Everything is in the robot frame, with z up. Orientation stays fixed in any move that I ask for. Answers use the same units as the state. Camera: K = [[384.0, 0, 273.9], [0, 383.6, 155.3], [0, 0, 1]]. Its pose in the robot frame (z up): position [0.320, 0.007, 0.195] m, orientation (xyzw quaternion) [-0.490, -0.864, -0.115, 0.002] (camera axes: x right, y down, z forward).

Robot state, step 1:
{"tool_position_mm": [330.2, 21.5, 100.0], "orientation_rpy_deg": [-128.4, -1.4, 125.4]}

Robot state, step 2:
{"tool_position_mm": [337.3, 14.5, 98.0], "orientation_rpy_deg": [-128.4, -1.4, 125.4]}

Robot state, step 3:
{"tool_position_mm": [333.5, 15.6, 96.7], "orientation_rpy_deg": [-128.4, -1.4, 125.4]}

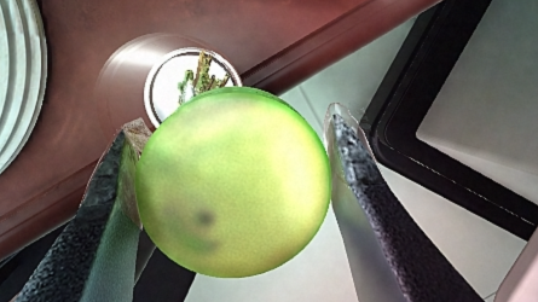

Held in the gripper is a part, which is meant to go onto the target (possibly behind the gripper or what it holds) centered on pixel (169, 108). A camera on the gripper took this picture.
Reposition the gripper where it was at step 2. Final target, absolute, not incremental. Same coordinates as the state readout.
[337.3, 14.5, 98.0]
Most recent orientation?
[-128.4, -1.4, 125.4]
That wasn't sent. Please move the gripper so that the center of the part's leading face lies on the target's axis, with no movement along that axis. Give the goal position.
[328.6, -10.6, 96.7]
